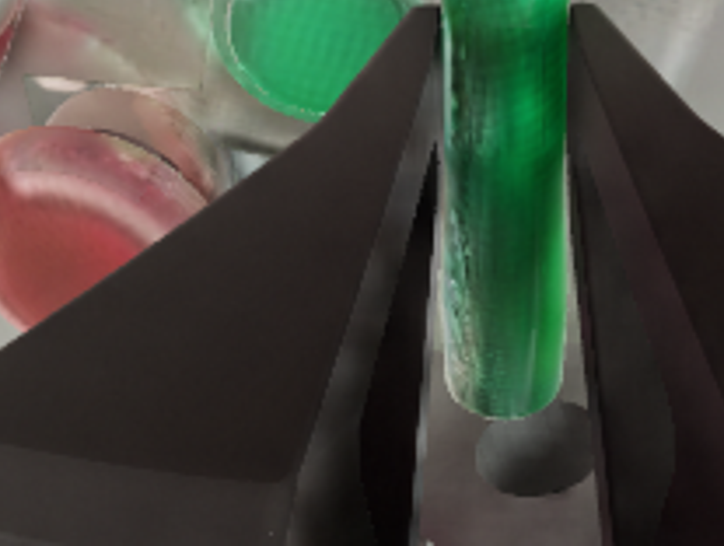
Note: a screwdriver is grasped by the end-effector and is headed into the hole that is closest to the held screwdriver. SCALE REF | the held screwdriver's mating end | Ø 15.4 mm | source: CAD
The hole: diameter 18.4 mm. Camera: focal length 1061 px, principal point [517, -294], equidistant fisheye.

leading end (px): [504, 396]
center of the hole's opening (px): [540, 447]
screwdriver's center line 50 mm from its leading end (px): [505, 94]
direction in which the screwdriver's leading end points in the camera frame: [-0.01, 0.98, 0.19]
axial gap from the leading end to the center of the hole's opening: 12.1 mm
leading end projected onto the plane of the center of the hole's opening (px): [523, 448]
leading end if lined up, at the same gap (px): [521, 394]
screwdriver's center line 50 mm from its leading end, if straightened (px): [403, 102]
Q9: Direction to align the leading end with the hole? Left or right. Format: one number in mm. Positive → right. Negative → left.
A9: +2.3
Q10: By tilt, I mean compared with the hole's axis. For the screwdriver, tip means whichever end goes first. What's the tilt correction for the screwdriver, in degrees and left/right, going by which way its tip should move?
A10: 13° right
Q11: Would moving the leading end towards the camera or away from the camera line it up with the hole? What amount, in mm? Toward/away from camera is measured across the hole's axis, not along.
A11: towards, 0.7 mm
